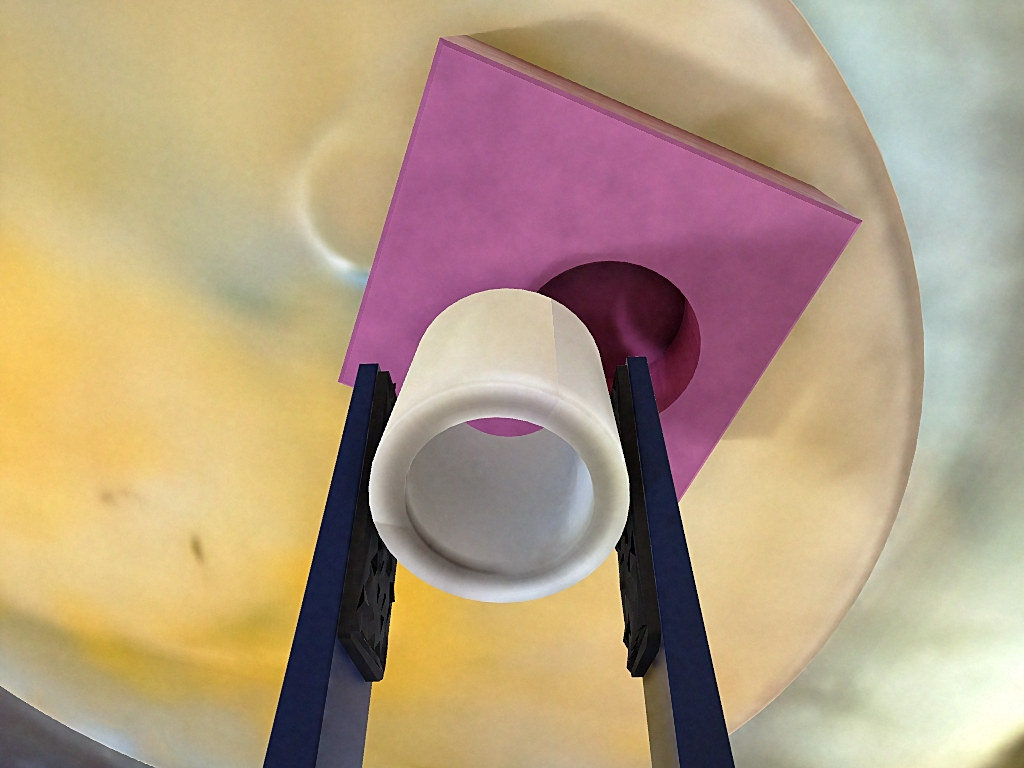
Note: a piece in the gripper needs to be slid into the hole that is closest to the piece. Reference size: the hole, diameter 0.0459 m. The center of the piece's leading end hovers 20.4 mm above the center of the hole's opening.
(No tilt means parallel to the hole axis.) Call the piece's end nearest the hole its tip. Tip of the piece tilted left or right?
Left
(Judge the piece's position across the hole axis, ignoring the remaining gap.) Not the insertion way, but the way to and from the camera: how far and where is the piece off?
1.3 mm too close to the camera
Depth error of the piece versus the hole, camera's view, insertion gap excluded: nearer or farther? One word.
nearer
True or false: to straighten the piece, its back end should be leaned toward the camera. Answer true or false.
false
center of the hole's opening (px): (606, 350)
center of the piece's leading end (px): (507, 377)
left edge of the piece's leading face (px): (414, 374)
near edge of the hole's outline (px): (615, 260)
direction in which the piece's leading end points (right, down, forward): [0.02, -0.43, 0.90]
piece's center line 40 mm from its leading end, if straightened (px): (485, 484)
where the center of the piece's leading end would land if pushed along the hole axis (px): (515, 340)
